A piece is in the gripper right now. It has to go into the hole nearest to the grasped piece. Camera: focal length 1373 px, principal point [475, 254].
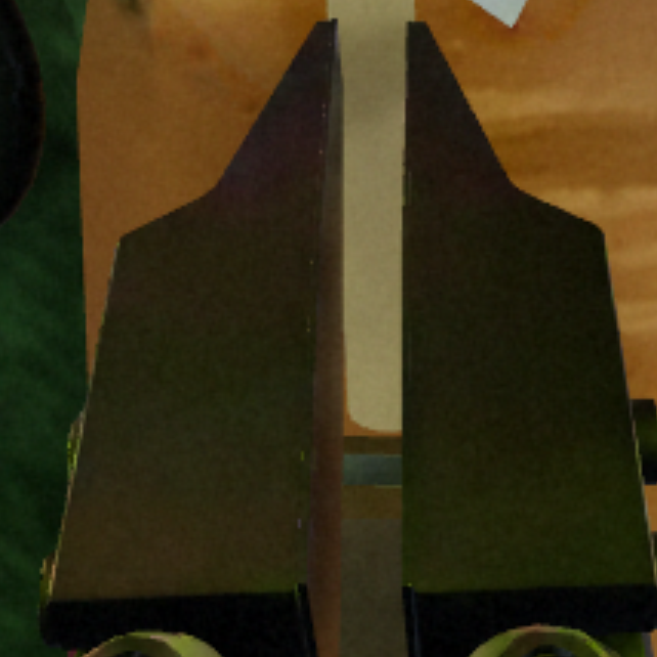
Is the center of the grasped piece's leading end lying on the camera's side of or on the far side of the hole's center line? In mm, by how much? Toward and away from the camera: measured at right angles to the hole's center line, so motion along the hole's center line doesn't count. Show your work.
Leading end at [394, 426], hole at [354, 469]
Gap along the axis ≈ 3.1 mm
Pushed straight in, it lands at [395, 445]
Its miss has a component of 20.9 px away from the camera
Scale that way ≈ 7.49 px/mm
Offset = 20.9 / 7.49 = 2.8 mm
Answer: Far side, 2.8 mm
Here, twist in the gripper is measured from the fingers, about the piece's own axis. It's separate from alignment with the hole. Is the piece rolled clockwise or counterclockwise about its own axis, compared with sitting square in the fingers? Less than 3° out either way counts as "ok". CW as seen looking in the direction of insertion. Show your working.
Across its leading end, its midline runs from [359, 429] to [429, 423]
Square in the fingers, that would run from [359, 427] to [429, 425]
So it's rolled about 5° counterclockwise
Answer: Counterclockwise
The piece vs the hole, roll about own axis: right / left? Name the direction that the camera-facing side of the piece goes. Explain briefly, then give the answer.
Across its leading end, its midline runs from [359, 429] to [429, 423]
Matched to the hole, that would run from [359, 426] to [429, 427]
So it's rolled about 9° right
Answer: Right
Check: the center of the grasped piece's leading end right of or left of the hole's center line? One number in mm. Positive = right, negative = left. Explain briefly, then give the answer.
Leading end at [394, 426], hole at [354, 469]
Gap along the axis ≈ 3.1 mm
Pushed straight in, it lands at [395, 445]
Its miss has a component of 42.6 px right
Scale that way ≈ 9.39 px/mm
Offset = 42.6 / 9.39 = 4.5 mm
Answer: 4.5
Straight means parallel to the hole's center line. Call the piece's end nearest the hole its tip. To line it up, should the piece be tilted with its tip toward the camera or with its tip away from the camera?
Tilt it 5° with its tip away from the camera.
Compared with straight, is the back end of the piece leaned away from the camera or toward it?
Away from the camera
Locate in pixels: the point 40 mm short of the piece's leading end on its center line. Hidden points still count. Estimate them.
[376, 107]
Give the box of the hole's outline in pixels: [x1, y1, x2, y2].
[298, 454, 410, 485]
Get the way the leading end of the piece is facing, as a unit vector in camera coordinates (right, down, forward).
[0.00, 0.78, 0.63]
